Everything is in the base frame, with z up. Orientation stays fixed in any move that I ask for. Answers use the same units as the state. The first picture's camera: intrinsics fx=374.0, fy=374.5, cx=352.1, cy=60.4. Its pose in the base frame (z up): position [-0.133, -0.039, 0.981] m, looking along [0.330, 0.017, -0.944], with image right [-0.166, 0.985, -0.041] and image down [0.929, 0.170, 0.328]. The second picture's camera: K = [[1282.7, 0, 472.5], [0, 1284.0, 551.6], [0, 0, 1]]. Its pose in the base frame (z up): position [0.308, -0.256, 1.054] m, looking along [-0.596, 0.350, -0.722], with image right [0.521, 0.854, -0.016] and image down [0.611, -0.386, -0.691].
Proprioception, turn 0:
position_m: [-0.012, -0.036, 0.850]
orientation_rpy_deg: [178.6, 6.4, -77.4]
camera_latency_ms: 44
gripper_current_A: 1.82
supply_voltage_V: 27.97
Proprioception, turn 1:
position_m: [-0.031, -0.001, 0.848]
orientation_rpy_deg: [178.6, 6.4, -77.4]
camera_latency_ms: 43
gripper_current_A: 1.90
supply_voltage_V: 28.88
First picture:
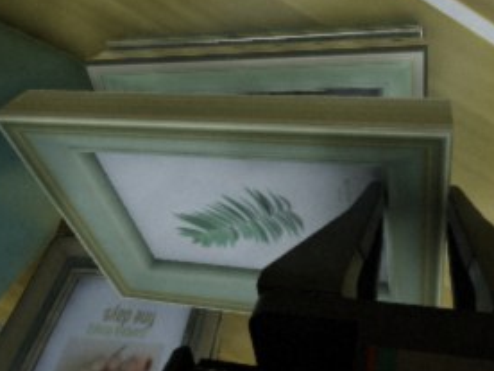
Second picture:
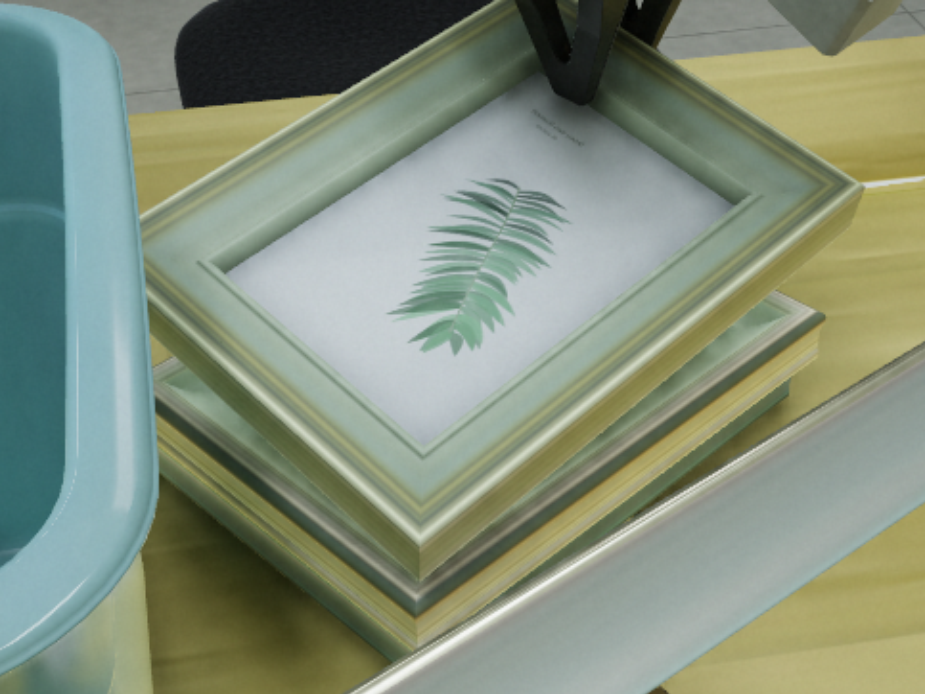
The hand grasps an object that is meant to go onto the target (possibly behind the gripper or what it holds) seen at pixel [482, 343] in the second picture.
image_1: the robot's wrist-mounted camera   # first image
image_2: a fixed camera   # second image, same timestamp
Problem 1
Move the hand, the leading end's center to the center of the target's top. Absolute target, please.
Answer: [-0.031, -0.003, 0.815]
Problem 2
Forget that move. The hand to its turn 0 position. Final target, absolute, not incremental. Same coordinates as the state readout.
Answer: [-0.012, -0.036, 0.850]
